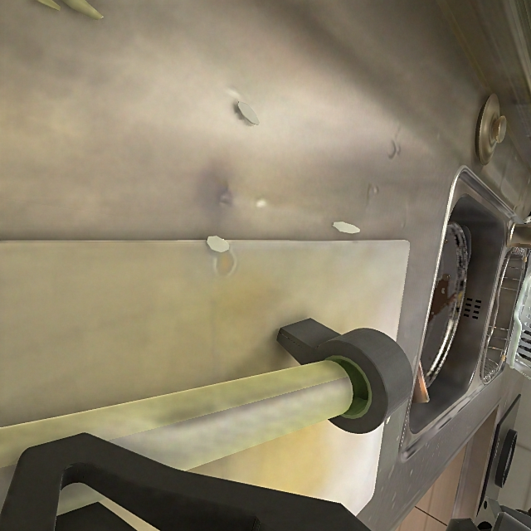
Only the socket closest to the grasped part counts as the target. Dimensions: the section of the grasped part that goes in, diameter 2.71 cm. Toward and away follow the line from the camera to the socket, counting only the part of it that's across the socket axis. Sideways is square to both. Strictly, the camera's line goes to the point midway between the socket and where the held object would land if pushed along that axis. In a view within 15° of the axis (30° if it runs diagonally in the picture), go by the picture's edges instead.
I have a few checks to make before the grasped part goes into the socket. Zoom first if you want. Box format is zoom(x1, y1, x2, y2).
zoom(200, 301, 430, 531)
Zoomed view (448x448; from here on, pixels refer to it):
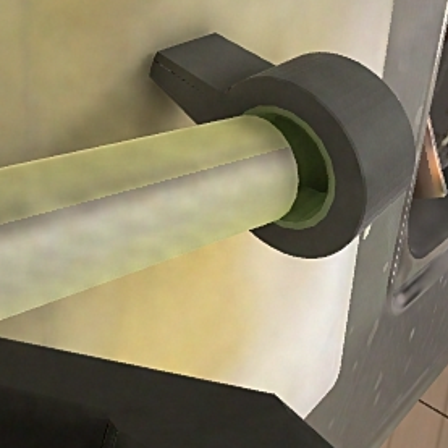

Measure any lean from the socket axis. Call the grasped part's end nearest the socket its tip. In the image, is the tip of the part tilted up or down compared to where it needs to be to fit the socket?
down

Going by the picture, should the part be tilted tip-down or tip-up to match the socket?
tip-up

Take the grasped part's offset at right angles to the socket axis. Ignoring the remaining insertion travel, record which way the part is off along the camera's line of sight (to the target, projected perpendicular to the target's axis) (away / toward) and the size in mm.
Away, 4.4 mm

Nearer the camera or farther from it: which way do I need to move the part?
Nearer the camera.
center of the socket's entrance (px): (278, 166)
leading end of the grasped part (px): (256, 167)
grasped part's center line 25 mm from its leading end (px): (191, 183)
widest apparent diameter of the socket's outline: 118 px
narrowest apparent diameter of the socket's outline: 84 px
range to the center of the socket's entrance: 19.0 cm
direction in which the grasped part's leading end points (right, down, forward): [0.75, 0.08, 0.66]
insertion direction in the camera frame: [0.70, -0.09, 0.71]
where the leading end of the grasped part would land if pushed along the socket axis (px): (262, 164)
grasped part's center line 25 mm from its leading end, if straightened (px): (196, 203)
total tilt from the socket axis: 10.4°
